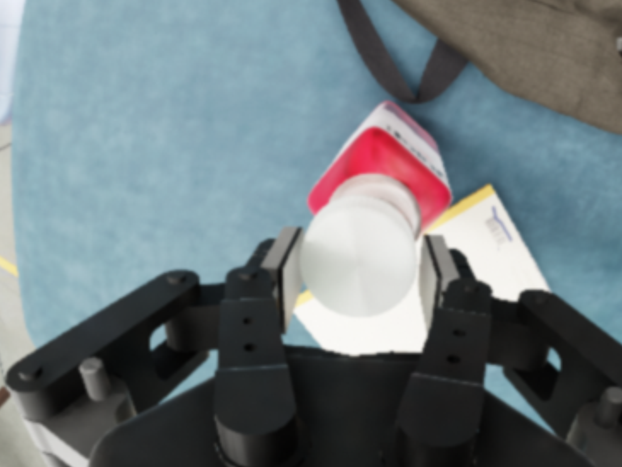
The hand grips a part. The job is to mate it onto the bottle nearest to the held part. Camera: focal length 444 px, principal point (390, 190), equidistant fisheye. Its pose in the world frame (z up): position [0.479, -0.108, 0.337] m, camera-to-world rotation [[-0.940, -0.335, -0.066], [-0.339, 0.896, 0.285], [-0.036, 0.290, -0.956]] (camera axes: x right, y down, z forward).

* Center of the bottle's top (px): (369, 239)
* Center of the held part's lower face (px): (360, 248)
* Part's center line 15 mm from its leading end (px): (358, 262)
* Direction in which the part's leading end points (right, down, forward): [-0.03, -0.20, 0.98]
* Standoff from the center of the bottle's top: 5 mm
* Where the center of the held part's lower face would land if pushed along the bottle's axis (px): (361, 243)
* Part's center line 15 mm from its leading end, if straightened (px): (356, 266)
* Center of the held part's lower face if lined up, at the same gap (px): (368, 244)
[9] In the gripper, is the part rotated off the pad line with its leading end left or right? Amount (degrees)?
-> Right, 0.2 deg
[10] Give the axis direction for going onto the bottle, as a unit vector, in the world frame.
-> [0.00, 0.00, -1.00]
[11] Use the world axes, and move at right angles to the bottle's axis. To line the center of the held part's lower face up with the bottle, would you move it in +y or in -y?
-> -y
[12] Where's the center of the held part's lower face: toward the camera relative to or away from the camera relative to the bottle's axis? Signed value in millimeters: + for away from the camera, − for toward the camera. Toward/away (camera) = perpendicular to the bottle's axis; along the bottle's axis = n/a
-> 2
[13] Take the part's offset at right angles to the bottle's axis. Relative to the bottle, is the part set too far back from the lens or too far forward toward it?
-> Too far back from the lens, 2 mm.
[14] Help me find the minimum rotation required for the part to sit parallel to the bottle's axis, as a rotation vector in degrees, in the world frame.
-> [-6, 2, 0]
